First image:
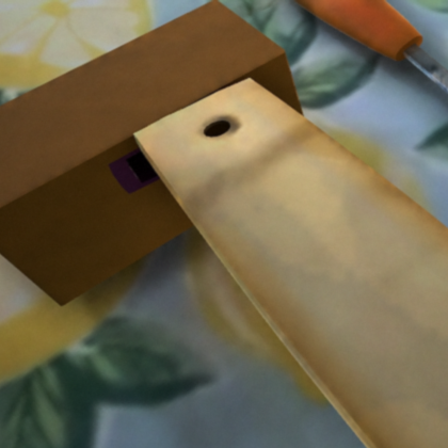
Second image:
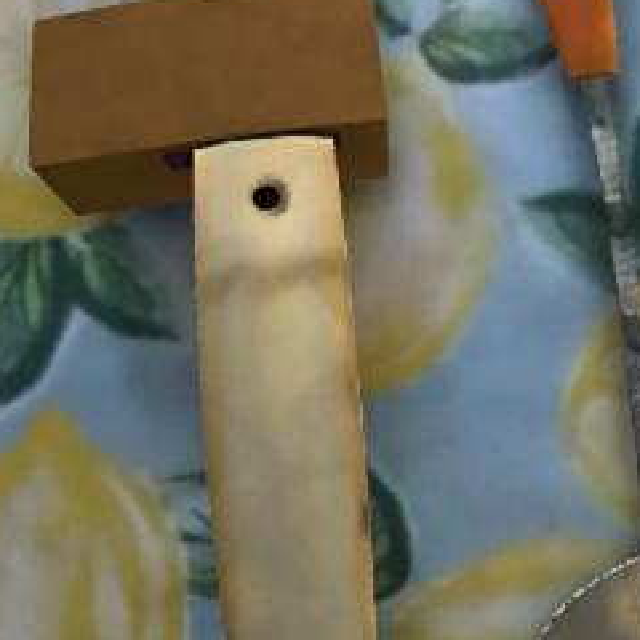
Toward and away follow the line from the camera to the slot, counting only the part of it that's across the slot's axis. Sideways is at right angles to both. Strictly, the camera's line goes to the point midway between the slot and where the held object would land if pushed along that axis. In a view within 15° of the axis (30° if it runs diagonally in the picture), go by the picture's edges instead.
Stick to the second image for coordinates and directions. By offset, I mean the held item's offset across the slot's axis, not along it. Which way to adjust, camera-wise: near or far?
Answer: Far.
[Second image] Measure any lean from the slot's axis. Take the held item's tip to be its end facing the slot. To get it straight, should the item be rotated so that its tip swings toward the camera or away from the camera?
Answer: Toward the camera
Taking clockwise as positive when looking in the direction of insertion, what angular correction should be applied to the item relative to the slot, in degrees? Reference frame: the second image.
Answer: -3°
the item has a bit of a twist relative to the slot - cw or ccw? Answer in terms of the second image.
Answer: cw
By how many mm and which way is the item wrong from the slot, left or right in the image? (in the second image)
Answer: 1.7 mm right
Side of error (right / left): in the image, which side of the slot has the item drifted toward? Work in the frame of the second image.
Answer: Right
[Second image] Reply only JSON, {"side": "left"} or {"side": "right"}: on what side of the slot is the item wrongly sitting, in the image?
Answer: {"side": "right"}
